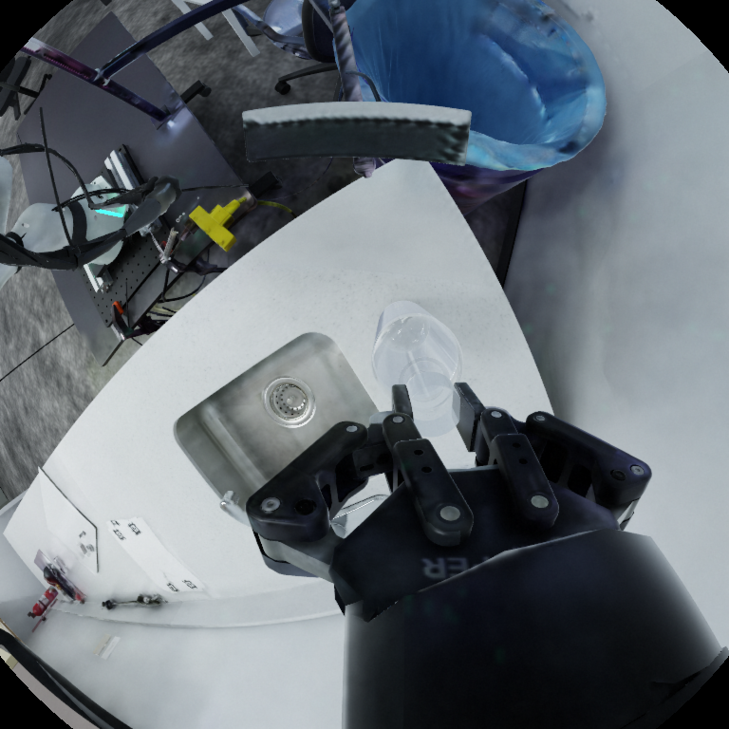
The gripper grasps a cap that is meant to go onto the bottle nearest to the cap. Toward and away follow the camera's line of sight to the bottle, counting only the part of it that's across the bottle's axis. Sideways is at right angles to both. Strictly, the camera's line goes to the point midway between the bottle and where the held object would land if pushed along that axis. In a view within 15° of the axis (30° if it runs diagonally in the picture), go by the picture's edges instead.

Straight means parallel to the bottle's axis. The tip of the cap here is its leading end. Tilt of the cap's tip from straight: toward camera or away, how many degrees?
Toward, 6°
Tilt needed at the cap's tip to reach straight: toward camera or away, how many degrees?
Away, 6°
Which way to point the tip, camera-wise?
Away from the camera.
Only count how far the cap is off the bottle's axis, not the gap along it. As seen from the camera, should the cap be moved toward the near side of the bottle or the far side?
far
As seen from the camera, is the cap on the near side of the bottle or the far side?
near
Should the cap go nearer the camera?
No
